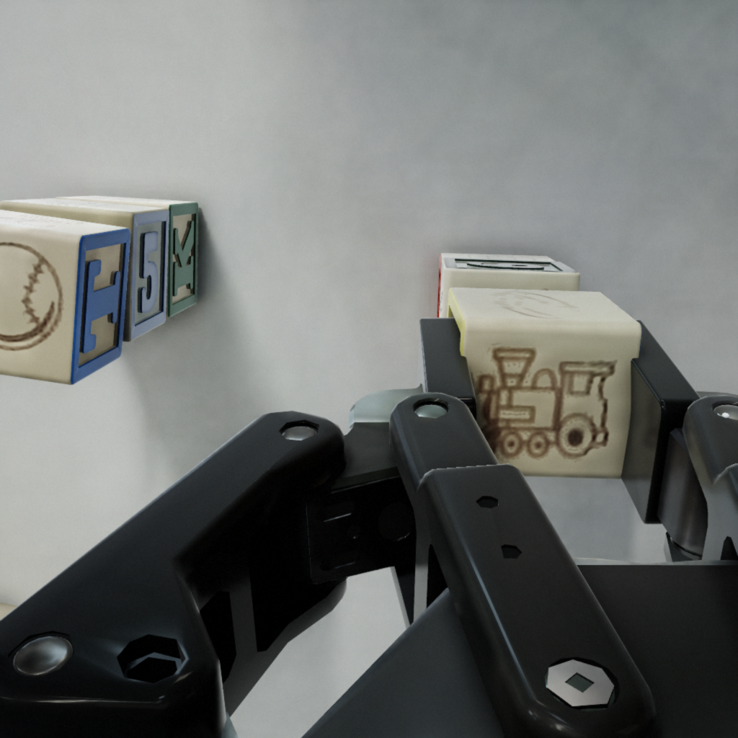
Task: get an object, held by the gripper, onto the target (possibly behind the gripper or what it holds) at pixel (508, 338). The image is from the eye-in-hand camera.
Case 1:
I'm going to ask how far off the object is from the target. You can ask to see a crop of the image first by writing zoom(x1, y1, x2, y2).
zoom(390, 200, 700, 510)
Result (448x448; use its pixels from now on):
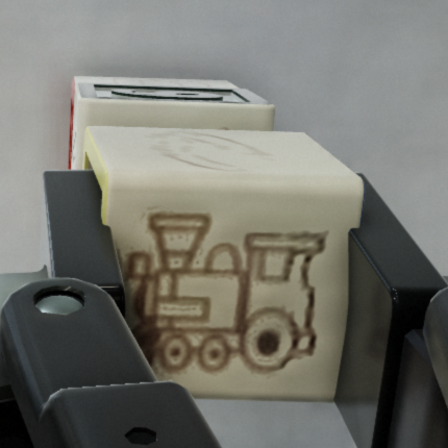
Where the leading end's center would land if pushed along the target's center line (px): (172, 201)
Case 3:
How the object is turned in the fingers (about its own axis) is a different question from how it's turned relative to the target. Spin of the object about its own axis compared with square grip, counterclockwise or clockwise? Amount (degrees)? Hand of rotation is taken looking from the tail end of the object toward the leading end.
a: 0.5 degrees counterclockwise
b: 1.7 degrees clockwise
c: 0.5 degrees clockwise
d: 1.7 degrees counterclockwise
b
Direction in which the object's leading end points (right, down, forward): [0.00, -0.28, 0.96]
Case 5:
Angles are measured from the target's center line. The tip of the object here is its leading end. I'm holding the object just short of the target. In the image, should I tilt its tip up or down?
Down
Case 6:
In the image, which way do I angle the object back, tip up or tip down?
Tip down
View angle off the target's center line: 11.2 degrees
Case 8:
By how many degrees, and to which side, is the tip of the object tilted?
3.6° to the left
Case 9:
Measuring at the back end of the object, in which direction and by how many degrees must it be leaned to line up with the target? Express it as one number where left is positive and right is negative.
+3.6°
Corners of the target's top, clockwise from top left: (79, 96), (277, 104), (261, 301), (69, 292)
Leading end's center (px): (186, 226)
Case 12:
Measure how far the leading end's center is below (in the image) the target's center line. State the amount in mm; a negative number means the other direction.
0
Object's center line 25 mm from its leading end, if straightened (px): (207, 266)
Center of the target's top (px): (171, 200)
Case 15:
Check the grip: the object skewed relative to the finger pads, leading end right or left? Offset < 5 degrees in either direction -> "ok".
ok
